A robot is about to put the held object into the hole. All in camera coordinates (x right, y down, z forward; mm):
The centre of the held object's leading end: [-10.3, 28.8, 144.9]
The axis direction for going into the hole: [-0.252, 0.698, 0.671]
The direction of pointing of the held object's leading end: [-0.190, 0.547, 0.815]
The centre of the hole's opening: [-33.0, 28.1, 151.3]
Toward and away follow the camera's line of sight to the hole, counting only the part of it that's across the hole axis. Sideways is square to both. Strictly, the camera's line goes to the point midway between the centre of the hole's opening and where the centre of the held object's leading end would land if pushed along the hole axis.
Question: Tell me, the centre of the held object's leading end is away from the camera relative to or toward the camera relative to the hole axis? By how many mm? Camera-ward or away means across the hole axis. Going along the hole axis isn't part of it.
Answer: Toward, 2.6 mm
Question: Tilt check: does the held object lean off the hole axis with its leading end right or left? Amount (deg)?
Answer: Right, 2 degrees
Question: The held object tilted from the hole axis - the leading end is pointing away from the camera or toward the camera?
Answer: Away
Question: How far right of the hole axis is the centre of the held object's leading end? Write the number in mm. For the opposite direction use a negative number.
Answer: 21.5
